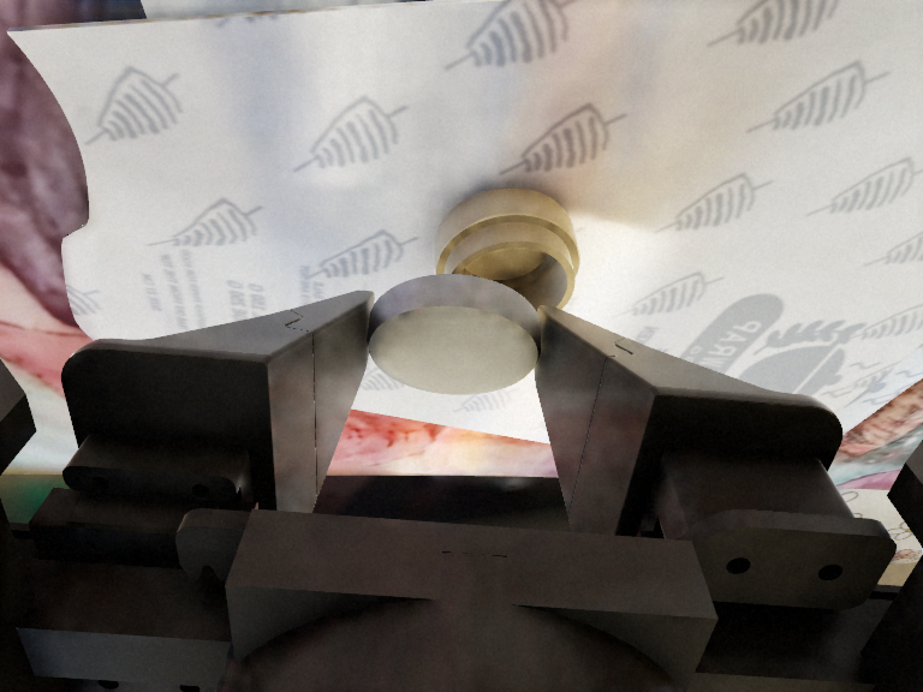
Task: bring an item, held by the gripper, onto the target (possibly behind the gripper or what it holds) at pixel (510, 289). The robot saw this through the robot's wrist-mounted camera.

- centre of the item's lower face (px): (455, 325)
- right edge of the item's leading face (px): (540, 323)
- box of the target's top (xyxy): [445, 241, 575, 332]
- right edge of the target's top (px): (575, 281)
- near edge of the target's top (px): (506, 241)
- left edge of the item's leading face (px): (371, 326)
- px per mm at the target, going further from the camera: 2.7
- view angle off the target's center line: 47°
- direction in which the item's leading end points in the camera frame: [0.05, -0.85, 0.53]
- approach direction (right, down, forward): [-0.07, -0.77, 0.63]
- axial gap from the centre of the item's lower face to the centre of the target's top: 18.9 mm
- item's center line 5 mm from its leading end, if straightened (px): (456, 341)
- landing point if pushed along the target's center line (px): (450, 268)
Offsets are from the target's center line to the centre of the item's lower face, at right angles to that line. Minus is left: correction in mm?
14.5 mm
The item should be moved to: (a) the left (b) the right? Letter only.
b
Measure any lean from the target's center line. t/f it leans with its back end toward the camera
false
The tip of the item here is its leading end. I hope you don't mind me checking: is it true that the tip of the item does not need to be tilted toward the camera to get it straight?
Yes
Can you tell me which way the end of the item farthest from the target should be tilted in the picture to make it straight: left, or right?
Right
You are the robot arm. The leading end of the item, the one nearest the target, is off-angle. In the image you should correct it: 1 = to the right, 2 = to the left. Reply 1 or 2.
2
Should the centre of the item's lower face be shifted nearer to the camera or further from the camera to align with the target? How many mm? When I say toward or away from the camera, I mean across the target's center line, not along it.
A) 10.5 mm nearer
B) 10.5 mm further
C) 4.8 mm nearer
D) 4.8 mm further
B
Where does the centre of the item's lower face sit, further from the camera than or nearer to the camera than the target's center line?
nearer
